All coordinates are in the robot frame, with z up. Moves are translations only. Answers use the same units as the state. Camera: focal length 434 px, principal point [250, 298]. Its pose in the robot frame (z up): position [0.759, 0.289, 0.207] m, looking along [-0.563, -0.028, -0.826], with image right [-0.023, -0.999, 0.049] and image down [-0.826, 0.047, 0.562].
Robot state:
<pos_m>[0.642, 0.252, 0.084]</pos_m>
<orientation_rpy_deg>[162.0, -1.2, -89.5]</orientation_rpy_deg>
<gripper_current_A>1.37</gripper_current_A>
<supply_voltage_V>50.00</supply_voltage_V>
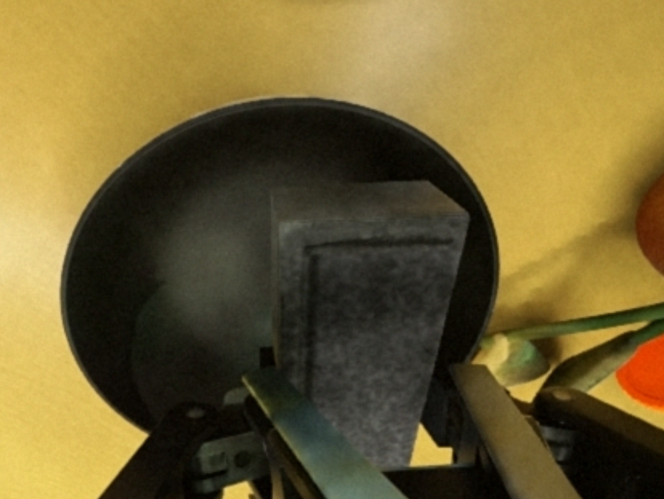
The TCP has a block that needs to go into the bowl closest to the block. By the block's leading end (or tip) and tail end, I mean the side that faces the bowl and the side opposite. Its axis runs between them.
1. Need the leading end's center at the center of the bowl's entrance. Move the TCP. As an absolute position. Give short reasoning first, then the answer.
Now at [0.642, 0.252, 0.084]
Move by [0.002, 0.020, -0.007]
x: 0.642 + 0.002 = 0.644
y: 0.252 + 0.020 = 0.272
z: 0.084 - 0.007 = 0.077
So: [0.644, 0.272, 0.077]
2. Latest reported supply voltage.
50.00 V
